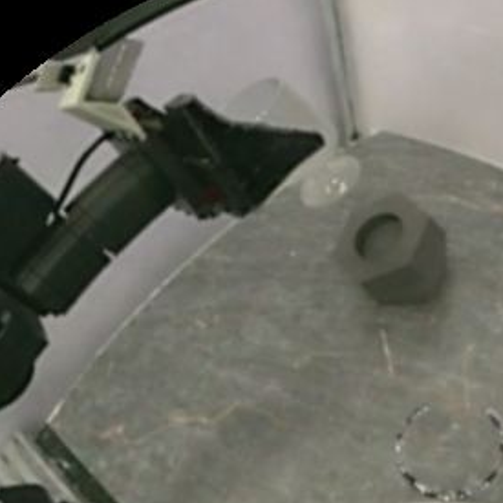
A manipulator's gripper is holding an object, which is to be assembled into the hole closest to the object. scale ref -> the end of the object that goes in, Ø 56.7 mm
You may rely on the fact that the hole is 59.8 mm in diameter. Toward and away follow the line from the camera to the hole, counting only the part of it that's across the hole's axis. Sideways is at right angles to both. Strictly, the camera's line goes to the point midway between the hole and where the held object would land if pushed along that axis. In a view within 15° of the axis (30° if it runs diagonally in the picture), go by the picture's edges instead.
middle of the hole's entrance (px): (377,235)
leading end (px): (331,182)
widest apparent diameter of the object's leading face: 67 px
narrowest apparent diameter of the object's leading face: 36 px
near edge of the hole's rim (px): (393,248)
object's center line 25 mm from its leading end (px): (314,167)
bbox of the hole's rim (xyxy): [353, 212, 402, 259]
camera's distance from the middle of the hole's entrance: 57.0 cm
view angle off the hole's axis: 43°

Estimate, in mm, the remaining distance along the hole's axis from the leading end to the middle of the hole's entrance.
Unclear at this size: about 72 to 130 mm. A closer look would help.
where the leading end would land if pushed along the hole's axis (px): (403,237)
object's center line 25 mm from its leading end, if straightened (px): (312,169)

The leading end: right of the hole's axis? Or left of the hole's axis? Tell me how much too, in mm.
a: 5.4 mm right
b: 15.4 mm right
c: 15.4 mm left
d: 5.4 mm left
b

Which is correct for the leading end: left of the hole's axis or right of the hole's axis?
right

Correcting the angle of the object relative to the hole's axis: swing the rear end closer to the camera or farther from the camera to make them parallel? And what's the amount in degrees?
2° closer

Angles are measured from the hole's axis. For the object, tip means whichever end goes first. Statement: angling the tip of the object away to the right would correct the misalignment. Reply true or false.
true

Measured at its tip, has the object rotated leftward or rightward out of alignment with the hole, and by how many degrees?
Leftward, 5°

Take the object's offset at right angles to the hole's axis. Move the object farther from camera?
Yes
